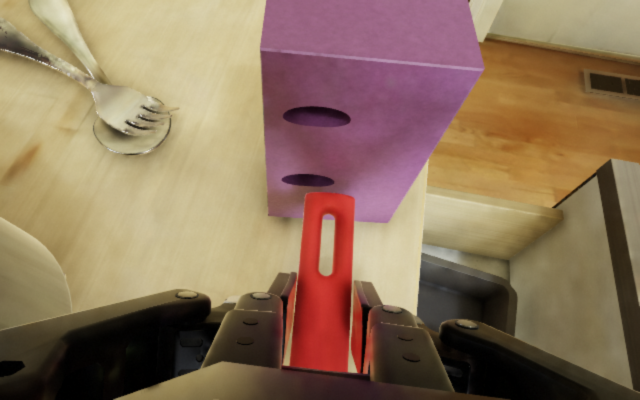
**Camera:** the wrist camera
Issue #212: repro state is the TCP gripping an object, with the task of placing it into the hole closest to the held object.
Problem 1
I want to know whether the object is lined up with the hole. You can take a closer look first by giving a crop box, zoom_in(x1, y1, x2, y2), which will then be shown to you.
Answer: zoom_in(220, 120, 500, 400)
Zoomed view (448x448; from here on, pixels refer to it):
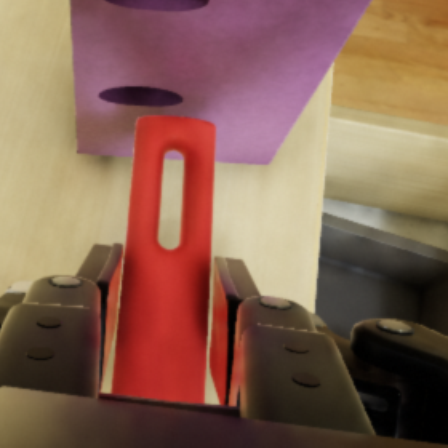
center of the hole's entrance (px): x=141, y=96
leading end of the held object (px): x=177, y=118
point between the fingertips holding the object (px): x=163, y=294
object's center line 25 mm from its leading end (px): x=170, y=207
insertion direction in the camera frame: [0.02, -0.88, 0.47]
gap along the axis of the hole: 6.6 mm
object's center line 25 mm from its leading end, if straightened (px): x=176, y=206

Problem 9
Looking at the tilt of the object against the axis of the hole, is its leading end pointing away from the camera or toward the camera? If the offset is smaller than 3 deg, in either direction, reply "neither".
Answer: neither

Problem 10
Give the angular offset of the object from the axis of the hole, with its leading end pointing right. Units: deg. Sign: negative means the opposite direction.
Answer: 3.6

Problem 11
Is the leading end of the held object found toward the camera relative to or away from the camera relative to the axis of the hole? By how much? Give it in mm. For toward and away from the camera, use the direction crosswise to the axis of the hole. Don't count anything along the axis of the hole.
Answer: 0.0 mm
